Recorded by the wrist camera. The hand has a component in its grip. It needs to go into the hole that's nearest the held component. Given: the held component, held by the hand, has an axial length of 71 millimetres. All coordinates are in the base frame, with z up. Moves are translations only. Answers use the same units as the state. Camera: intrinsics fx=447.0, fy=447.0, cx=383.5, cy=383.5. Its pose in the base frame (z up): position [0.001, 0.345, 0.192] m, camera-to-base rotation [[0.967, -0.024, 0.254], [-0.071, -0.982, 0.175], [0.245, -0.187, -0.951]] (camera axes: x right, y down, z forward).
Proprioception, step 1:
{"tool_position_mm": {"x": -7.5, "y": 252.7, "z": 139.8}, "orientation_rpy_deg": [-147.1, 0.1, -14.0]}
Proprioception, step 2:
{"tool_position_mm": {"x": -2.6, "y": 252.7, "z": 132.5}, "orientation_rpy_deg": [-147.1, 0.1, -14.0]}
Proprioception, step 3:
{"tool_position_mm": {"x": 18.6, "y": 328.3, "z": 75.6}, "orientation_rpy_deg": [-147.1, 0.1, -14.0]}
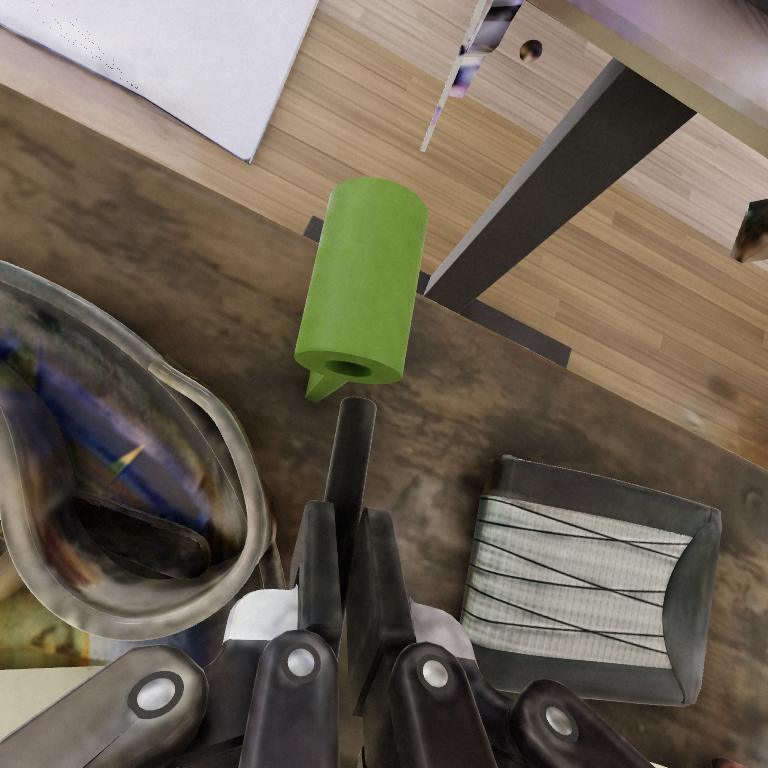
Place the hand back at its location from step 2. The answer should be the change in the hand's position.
{"x": -21.2, "y": -75.6, "z": 56.9}
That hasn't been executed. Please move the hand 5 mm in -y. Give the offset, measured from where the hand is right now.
{"x": 0.0, "y": -5.0, "z": 0.0}
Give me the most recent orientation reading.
[-147.1, 0.1, -14.0]
